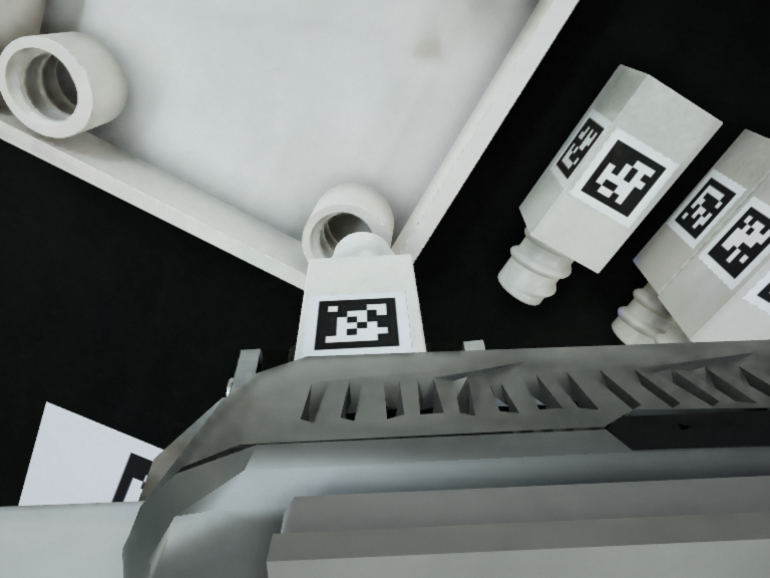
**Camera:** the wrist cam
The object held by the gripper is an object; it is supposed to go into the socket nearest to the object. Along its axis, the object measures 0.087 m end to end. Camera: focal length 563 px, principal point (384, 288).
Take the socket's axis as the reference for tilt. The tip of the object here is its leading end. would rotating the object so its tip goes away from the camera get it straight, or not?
yes
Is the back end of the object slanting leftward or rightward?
It slants rightward.
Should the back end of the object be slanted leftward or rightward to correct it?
It should be slanted leftward.
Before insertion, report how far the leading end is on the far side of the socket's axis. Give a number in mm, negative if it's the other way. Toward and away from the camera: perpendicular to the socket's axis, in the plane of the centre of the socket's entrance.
-3.0
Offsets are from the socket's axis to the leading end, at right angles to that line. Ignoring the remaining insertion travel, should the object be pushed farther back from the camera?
Yes.
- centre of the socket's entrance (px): (343, 243)
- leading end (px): (362, 256)
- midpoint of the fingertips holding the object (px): (364, 362)
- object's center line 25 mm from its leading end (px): (363, 297)
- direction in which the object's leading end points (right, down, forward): [-0.04, -0.55, 0.83]
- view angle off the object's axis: 30°
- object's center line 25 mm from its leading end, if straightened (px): (353, 289)
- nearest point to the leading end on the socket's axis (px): (338, 256)
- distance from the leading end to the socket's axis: 8.5 mm
